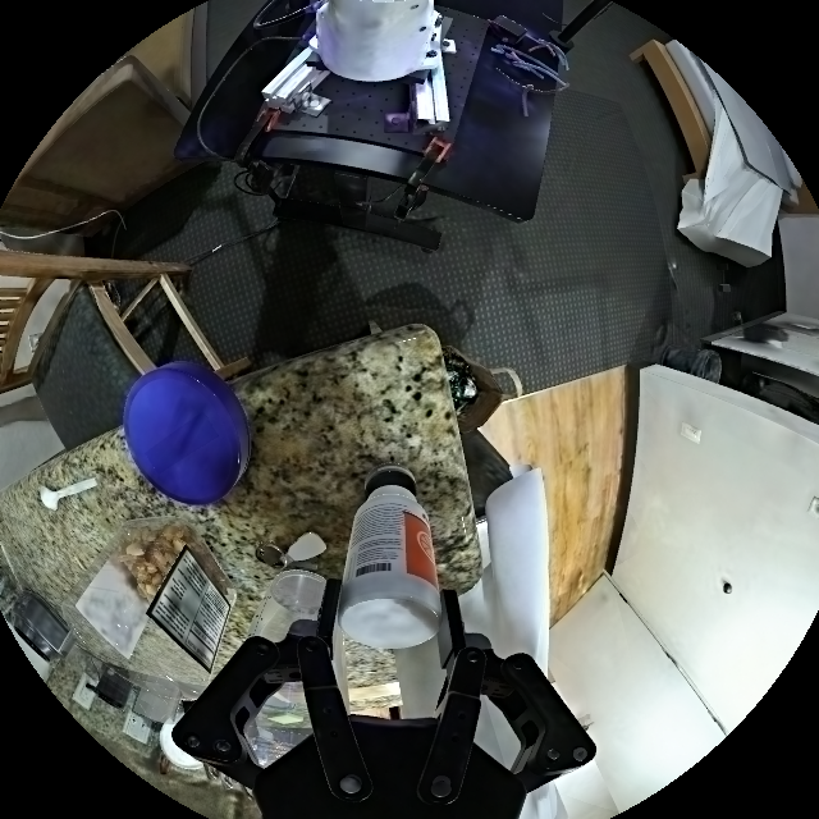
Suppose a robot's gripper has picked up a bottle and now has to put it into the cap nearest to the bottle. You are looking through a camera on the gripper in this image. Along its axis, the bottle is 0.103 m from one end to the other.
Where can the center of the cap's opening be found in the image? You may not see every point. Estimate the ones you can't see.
(391, 493)
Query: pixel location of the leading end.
(391, 506)
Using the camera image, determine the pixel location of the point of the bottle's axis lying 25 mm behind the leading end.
(391, 527)
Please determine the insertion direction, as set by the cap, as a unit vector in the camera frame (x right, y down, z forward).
[-0.14, -0.31, 0.94]
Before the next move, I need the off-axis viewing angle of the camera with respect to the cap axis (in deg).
34
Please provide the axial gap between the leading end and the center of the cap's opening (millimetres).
13
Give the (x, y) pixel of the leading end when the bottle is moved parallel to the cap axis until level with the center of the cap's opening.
(390, 496)
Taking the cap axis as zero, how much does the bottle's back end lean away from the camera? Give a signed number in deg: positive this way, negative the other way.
-1
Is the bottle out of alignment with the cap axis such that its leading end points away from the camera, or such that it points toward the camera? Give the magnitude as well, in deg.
1° away
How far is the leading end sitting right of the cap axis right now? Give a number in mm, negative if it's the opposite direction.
-1
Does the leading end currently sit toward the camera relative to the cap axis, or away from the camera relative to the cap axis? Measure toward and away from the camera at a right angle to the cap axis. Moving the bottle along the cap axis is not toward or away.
Away
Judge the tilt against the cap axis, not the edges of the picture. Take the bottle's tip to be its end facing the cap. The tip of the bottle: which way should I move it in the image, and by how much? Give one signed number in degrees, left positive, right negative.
6°
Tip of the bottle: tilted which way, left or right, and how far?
6° to the right
